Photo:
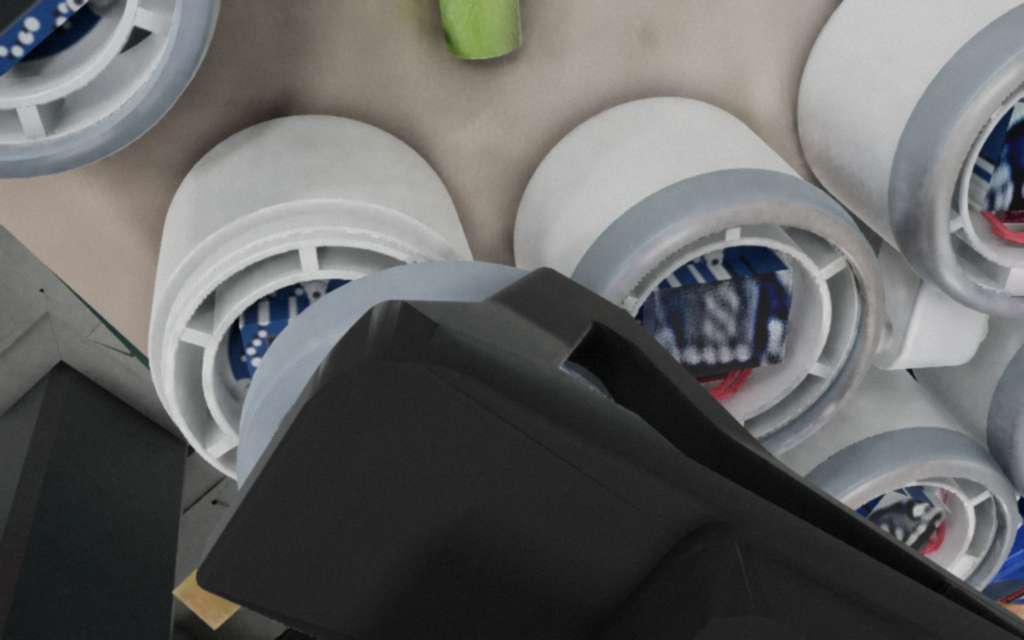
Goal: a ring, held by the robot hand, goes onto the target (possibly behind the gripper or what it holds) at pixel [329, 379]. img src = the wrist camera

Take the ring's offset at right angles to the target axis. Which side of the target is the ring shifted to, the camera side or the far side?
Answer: The camera side, 3.9 mm.
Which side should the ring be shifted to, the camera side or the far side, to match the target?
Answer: The far side, 3.9 mm.
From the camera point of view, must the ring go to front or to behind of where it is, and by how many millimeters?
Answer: To behind, 3.9 mm
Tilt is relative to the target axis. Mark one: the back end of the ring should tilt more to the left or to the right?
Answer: right
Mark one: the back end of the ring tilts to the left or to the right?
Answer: left
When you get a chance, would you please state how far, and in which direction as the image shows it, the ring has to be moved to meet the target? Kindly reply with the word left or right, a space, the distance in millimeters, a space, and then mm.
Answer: left 17.1 mm
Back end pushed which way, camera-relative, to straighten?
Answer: Away from the camera.
